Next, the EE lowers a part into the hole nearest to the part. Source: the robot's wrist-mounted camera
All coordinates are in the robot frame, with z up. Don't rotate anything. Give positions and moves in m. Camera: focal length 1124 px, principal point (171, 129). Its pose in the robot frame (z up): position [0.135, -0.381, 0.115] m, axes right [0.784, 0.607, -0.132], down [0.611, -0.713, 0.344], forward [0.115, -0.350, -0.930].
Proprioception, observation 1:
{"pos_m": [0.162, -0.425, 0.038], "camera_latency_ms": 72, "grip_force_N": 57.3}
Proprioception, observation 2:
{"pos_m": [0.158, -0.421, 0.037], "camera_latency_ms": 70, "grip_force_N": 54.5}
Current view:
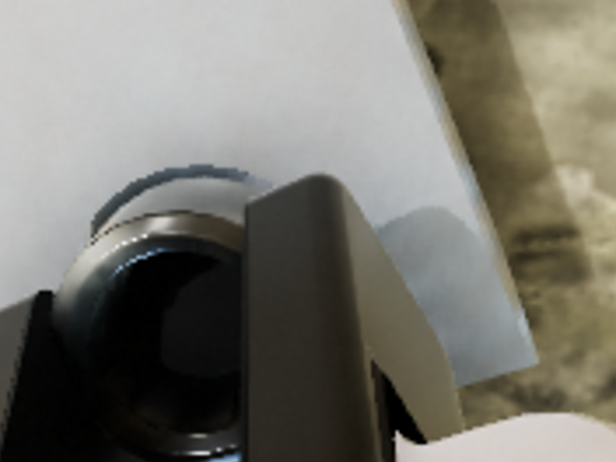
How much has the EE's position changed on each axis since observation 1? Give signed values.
[-0.004, 0.004, -0.001]

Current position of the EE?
[0.158, -0.421, 0.037]
